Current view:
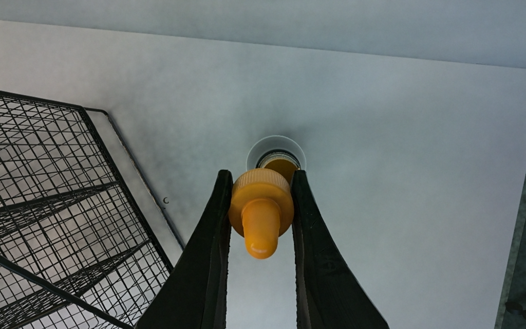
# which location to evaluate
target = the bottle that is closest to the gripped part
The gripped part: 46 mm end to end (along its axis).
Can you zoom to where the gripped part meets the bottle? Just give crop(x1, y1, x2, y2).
crop(170, 130, 340, 300)
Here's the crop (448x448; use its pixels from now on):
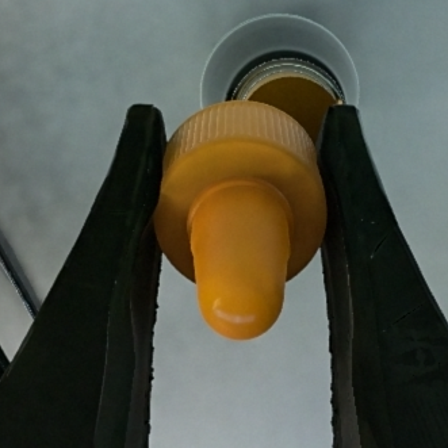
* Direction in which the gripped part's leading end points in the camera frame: [-0.02, -0.28, 0.96]
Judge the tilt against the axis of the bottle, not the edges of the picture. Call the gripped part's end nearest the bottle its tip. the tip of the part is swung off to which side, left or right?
left
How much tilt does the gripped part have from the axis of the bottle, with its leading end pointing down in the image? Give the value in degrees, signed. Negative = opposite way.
-10
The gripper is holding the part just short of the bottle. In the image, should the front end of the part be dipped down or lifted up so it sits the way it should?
down
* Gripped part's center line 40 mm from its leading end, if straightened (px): (233, 247)
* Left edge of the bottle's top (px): (237, 128)
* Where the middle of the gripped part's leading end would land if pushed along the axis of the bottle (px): (242, 146)
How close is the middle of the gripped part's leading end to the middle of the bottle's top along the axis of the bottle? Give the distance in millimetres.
Unclear when looking along the axis: roughly 23 to 40 mm. A side view would help.
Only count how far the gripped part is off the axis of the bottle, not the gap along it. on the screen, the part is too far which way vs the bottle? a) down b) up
a
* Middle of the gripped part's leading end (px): (240, 175)
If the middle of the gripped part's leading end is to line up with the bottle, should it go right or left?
Right
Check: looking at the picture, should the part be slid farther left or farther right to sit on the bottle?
Farther right
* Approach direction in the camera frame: [0.01, -0.12, 0.99]
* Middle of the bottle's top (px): (290, 128)
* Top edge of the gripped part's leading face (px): (240, 99)
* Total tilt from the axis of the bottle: 10 deg
